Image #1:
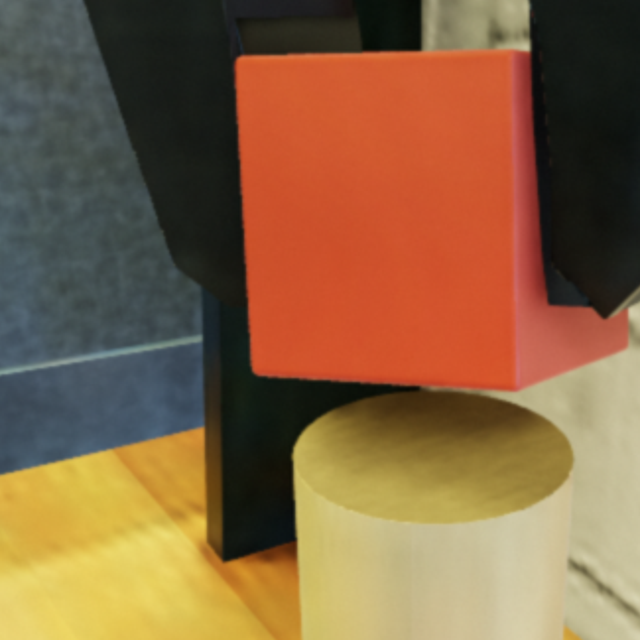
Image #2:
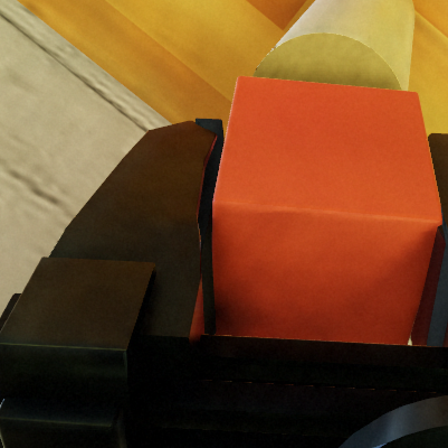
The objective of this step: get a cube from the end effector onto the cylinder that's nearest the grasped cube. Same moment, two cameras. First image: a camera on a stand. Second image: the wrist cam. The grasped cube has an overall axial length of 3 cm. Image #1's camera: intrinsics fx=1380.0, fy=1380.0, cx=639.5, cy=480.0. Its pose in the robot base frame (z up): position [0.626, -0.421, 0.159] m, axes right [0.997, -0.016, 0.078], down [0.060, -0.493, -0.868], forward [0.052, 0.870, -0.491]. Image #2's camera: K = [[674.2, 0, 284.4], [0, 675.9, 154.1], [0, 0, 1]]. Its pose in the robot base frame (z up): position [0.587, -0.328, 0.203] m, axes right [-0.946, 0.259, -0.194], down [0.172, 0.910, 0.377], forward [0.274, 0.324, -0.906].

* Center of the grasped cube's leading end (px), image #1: (451, 363)
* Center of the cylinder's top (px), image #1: (435, 451)
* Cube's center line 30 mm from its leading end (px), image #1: (441, 65)
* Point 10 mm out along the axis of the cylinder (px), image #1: (436, 364)
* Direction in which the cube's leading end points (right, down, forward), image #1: [0.00, 0.97, 0.23]
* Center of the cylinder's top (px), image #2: (323, 112)
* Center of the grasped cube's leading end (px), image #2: (318, 155)
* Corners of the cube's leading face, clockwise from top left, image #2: (237, 73), (419, 89), (387, 225), (231, 211)
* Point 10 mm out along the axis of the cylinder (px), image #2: (315, 131)
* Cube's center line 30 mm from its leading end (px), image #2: (316, 286)
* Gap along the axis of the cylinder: 0.80 cm
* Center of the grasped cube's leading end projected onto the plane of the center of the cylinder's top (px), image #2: (324, 138)
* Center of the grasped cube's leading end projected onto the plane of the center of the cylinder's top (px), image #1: (450, 430)
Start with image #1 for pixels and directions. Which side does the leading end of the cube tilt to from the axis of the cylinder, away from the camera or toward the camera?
Toward
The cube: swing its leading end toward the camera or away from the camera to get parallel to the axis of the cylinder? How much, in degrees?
Away, 16°
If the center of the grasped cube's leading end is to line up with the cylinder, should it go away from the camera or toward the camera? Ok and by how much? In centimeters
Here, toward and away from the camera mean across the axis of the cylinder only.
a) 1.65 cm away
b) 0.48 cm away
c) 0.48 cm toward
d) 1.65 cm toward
c
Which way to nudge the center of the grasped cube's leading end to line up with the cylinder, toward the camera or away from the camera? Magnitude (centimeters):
Toward, 0.48 cm
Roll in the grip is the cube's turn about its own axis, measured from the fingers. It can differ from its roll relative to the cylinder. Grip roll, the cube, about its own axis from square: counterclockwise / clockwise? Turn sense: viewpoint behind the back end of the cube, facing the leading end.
Clockwise
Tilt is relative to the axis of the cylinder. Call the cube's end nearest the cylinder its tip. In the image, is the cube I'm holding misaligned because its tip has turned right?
Yes
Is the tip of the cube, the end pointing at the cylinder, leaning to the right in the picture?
Yes
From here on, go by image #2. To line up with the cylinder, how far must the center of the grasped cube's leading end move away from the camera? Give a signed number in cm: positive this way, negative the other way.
-0.46
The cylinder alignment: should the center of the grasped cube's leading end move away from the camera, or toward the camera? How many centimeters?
Toward, 0.46 cm
